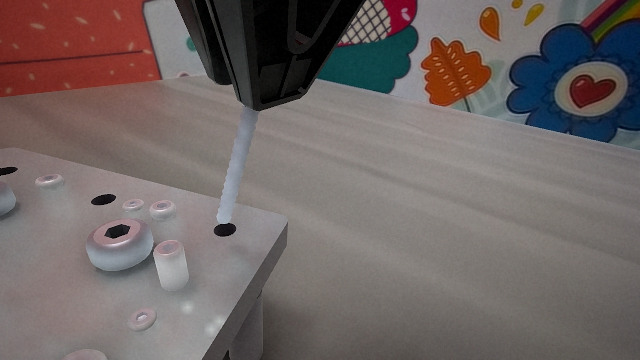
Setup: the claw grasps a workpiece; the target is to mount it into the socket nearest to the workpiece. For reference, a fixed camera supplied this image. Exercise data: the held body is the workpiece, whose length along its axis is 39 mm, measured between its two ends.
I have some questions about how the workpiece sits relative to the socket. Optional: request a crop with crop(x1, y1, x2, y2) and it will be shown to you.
crop(100, 130, 330, 360)
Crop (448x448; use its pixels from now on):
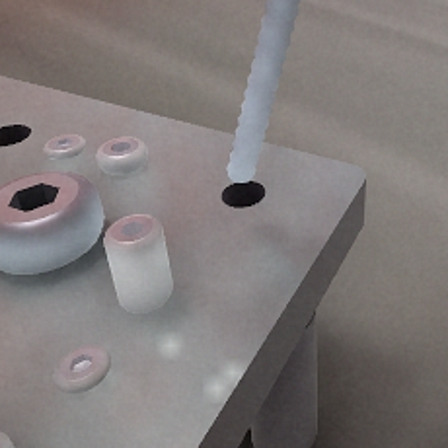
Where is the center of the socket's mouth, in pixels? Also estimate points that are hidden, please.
(243,193)
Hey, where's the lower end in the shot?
(240,174)
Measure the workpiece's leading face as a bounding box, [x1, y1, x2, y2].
[225, 165, 254, 184]
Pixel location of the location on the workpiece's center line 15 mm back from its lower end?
(265,76)
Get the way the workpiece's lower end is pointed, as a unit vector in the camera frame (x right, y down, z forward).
[-0.35, 0.80, 0.50]
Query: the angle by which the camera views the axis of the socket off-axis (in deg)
51
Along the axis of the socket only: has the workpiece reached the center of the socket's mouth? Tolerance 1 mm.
no
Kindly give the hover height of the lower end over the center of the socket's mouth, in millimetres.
8.3
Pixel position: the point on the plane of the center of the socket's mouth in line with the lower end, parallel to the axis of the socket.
(244,225)
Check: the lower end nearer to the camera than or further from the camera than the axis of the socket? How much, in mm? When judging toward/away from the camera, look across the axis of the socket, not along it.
6.5 mm nearer
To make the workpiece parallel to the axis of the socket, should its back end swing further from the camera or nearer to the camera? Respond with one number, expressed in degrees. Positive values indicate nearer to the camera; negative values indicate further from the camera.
-7
